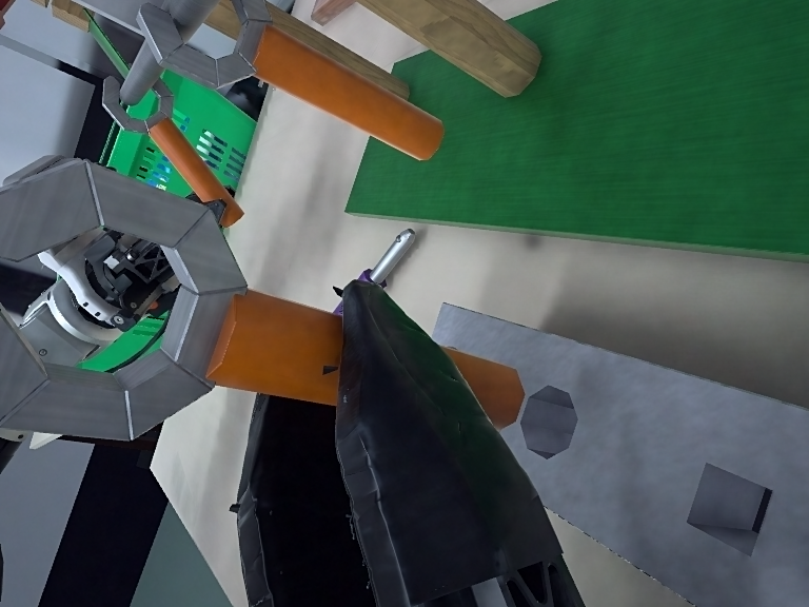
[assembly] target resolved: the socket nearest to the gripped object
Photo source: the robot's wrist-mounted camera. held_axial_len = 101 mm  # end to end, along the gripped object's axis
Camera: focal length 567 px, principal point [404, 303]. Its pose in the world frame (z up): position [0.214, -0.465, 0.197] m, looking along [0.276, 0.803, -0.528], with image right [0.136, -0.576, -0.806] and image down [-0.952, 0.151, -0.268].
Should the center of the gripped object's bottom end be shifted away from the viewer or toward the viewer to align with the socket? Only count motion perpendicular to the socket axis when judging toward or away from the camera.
away
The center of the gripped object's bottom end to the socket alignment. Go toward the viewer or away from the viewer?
away
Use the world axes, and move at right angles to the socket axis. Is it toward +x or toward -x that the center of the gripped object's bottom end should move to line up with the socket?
-x
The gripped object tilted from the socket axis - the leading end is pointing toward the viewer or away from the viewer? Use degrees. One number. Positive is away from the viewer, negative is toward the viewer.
7.6
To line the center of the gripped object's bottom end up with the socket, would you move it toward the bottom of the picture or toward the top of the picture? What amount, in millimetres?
3 mm down
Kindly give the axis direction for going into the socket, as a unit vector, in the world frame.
[0.00, 0.00, -1.00]
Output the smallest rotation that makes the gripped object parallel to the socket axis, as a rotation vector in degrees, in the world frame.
[-7, 2, 0]
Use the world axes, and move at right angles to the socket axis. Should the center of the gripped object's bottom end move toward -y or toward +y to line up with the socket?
+y
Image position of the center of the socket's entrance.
[547, 421]
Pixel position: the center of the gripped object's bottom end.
[496, 396]
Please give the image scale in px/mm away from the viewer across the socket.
3.0
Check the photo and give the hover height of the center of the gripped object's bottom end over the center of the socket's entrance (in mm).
25
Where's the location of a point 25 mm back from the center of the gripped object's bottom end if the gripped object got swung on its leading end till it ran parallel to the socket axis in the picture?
[408, 374]
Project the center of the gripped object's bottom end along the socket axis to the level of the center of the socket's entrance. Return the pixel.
[568, 414]
